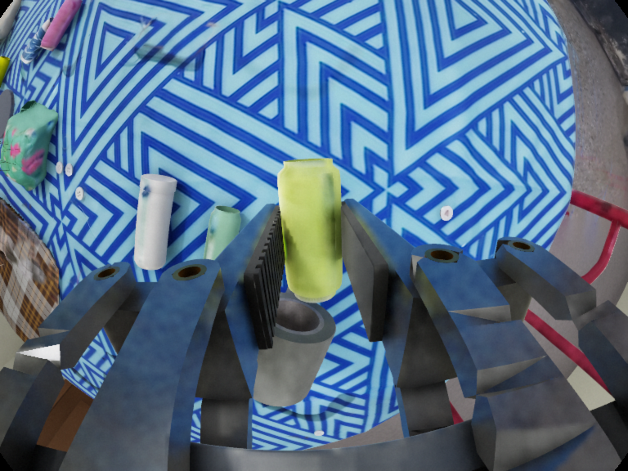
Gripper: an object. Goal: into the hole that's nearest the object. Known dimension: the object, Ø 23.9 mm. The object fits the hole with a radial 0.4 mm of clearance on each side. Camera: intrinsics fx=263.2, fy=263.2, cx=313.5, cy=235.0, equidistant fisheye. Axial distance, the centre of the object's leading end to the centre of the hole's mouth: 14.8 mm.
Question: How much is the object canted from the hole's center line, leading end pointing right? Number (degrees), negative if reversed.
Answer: 19
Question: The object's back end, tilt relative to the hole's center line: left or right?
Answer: left
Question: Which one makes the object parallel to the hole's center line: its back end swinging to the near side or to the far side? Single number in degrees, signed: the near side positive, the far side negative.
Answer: -7
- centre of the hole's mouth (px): (294, 314)
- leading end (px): (315, 291)
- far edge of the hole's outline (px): (298, 302)
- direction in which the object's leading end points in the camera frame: [0.05, 0.94, 0.33]
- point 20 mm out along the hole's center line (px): (306, 277)
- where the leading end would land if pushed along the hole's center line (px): (305, 318)
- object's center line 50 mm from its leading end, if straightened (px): (351, 180)
